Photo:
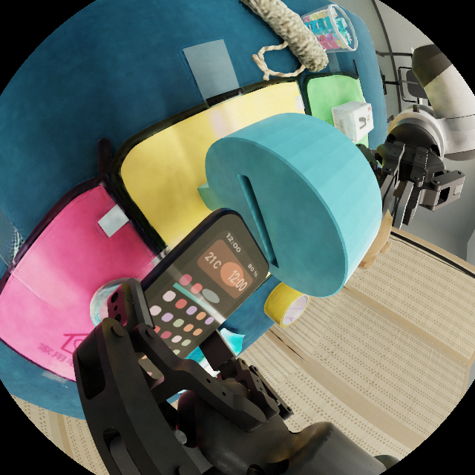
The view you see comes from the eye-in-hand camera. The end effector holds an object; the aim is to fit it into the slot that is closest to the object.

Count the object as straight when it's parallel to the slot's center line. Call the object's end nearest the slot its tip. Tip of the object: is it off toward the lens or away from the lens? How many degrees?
Toward the lens, 4.1°

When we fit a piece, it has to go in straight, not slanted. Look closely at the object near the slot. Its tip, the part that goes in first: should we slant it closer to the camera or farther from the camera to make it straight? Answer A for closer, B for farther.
B

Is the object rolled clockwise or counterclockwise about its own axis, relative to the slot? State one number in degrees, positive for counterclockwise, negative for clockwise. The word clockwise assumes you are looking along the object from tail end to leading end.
-0.8

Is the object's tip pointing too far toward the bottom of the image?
No

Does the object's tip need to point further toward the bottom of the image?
Yes

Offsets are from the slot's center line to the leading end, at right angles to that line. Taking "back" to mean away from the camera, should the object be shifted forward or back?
forward

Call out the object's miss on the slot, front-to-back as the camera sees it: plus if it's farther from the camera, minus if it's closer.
+11.8 mm

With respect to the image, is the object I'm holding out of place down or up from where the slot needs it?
down

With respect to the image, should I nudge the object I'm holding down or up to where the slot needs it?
up
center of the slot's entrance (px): (262, 229)
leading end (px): (254, 240)
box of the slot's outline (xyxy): [236, 173, 279, 269]
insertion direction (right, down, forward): [0.75, -0.60, 0.27]
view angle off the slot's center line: 66.8 deg
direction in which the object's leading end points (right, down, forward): [0.69, -0.69, 0.21]
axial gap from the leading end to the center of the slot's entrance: 0.58 cm
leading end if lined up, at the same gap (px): (256, 234)
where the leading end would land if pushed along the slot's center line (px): (259, 235)
